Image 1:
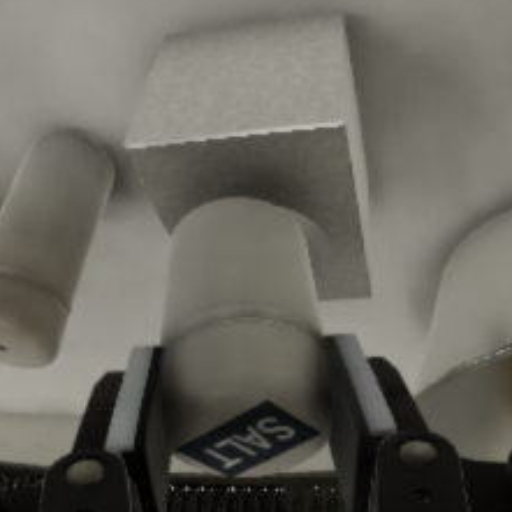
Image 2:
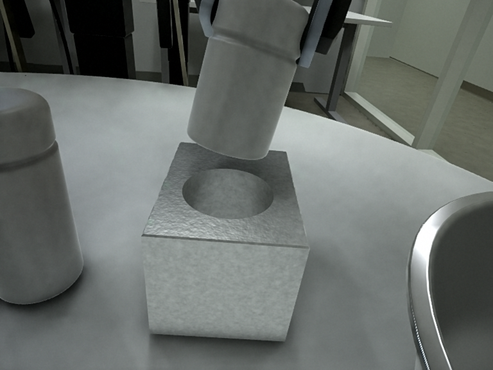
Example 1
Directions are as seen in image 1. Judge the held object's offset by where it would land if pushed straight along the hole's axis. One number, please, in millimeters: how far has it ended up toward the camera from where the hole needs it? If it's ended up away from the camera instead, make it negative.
+14.7 mm
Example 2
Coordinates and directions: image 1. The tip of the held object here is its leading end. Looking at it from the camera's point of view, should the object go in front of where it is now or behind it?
behind
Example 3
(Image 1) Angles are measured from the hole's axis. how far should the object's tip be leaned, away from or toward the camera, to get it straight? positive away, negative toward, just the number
-14°
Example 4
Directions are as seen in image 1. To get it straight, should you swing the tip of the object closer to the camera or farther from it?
closer
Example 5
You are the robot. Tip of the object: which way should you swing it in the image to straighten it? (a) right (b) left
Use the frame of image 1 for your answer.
a
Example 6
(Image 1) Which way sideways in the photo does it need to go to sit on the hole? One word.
right
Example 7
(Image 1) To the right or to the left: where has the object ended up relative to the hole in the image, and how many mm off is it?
To the left, 7.4 mm
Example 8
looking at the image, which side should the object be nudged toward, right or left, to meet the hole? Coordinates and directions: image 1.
right
